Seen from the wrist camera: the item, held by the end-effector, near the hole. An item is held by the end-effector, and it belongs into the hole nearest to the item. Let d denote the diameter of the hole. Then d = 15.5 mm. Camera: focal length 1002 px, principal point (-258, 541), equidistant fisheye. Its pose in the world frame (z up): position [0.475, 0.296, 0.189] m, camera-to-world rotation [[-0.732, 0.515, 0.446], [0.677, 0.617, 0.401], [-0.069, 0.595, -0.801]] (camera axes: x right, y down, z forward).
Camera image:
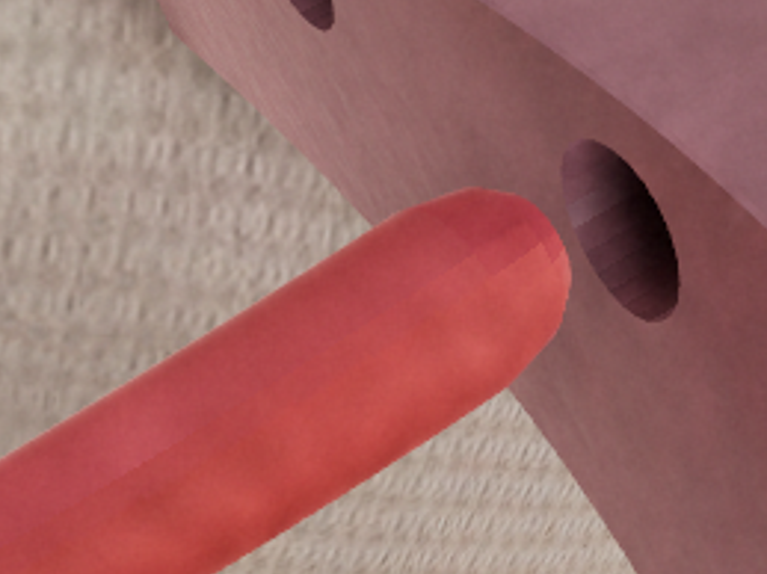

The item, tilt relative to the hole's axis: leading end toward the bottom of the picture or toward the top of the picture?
Up
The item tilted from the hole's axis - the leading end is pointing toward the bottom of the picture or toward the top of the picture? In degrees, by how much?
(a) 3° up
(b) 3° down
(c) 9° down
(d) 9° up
a
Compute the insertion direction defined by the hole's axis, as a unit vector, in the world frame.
[-0.99, 0.13, 0.00]
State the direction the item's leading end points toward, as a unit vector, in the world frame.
[-0.96, 0.19, -0.19]
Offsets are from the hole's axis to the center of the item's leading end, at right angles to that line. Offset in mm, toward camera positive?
2.2 mm
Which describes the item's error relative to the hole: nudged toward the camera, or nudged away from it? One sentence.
It's nudged toward the camera.
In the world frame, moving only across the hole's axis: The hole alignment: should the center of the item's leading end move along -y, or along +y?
+y
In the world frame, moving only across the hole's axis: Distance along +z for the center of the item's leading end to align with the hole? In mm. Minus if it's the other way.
-0.5
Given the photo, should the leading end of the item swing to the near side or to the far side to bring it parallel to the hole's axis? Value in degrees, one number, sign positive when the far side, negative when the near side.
-11
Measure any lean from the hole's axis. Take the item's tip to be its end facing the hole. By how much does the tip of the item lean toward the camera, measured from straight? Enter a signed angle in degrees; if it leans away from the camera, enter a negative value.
-11°
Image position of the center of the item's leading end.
(529, 249)
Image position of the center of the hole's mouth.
(618, 231)
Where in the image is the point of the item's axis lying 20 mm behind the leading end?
(339, 369)
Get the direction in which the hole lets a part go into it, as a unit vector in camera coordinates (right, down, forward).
[0.81, -0.43, -0.39]
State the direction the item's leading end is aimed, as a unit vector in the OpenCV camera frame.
[0.85, -0.49, -0.20]
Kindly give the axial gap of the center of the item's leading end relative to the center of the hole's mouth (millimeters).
9.6
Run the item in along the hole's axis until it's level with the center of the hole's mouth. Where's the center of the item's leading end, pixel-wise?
(616, 200)
